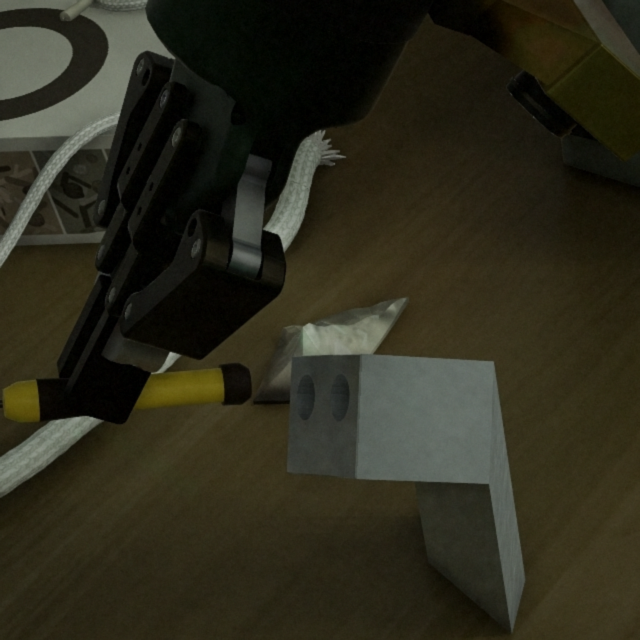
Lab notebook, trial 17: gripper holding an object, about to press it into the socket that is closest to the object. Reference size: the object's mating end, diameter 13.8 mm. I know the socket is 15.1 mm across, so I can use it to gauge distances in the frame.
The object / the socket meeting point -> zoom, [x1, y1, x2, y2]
[130, 230, 390, 490]
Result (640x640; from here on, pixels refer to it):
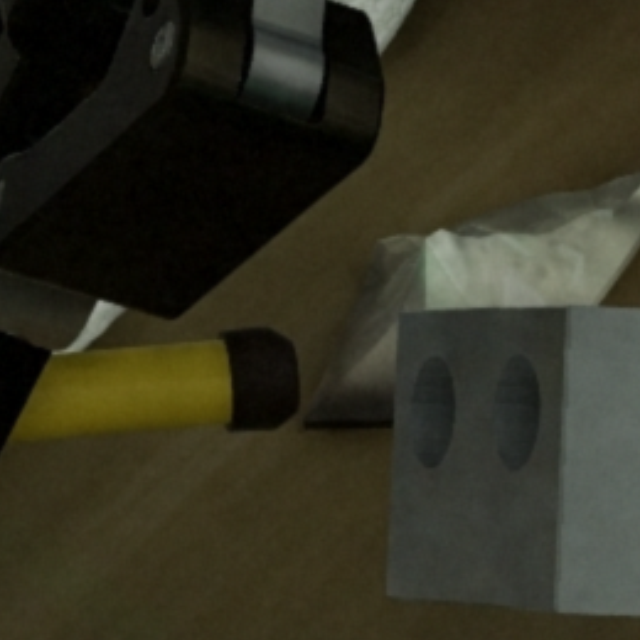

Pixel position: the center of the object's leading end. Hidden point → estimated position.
(293,376)

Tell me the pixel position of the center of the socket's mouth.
(432,412)

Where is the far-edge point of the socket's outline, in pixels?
(410,411)

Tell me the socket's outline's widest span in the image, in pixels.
113 px

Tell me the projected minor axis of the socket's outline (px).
44 px

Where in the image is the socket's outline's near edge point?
(455,413)

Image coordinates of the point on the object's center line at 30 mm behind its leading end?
(68,394)

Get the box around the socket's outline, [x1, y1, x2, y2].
[410, 356, 455, 468]

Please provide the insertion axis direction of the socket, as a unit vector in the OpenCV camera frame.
[0.92, 0.06, 0.40]

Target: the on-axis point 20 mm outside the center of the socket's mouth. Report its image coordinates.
(294,405)

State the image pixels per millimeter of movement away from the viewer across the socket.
2.9

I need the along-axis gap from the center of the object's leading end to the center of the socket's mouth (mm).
22.8 mm

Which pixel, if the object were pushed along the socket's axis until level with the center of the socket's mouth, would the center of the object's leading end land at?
(451,384)

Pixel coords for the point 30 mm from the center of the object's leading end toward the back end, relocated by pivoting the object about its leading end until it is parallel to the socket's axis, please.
(79,364)

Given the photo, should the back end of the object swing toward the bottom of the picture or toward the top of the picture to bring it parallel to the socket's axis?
Up

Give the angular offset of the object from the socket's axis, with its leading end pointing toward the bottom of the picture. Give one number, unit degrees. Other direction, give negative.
-7.7

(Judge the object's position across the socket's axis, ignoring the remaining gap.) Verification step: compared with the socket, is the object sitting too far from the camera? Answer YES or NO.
NO

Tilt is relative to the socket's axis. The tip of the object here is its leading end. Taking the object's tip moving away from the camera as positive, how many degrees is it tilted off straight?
-12.7°

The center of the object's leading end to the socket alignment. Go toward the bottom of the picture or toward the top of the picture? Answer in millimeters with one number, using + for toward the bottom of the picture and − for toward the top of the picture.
3.9

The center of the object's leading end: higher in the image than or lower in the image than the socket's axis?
Higher
